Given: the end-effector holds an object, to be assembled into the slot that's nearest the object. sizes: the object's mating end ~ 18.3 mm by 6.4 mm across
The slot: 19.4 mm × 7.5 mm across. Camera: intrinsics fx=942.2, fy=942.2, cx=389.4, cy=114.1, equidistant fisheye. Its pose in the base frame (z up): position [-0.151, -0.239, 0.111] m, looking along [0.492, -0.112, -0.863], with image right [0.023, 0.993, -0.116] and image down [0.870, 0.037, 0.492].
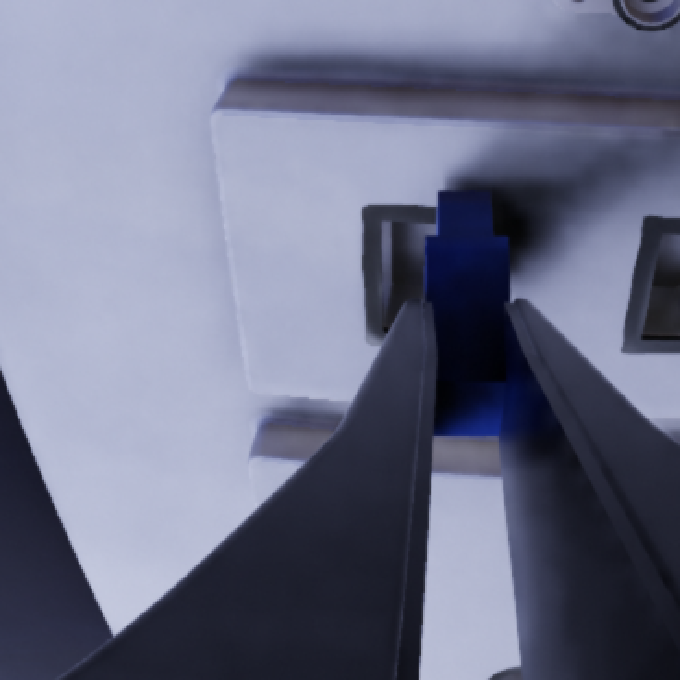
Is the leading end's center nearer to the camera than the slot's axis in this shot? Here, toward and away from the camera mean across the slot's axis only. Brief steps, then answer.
Leading end at (461, 247), slot at (409, 280)
Gap along the axis ≈ 1.1 mm
Pushed straight in, it lands at (461, 241)
Its miss has a component of 45.2 px nearer to the camera
Scale that way ≈ 5.98 px/mm
Offset = 45.2 / 5.98 = 7.6 mm
Answer: Yes
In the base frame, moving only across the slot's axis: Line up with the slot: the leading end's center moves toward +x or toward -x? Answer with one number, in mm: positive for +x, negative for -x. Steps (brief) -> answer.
Move to the right ≈ -6.2 mm, along [0.09, 1.00, 0.00]
Move further from the camera ≈ 7.6 mm, along [1.00, -0.09, 0.00]
x: -6.2 × 0.09 + 7.6 × 1.0 = 7.0 mm
Answer: 7.0
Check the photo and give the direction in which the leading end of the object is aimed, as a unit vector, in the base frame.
[-0.08, -0.08, -0.99]
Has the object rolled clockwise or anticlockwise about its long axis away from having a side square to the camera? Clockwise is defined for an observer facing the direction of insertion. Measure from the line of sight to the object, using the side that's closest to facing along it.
Clockwise
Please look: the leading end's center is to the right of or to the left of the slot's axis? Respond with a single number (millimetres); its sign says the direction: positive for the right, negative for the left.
6.2
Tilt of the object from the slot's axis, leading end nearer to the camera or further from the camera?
Nearer
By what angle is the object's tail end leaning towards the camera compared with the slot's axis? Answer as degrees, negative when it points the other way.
-4
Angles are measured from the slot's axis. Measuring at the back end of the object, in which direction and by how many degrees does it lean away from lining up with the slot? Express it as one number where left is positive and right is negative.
-5°
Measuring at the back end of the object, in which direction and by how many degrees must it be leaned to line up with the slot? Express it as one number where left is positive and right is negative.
+5°
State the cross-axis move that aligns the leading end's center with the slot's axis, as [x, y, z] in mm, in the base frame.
[7.0, -6.8, 0.0]
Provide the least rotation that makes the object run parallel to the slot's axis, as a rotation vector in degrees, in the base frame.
[5, -5, 0]
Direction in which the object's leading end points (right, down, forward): [0.03, -0.56, 0.83]
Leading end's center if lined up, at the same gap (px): (408, 286)
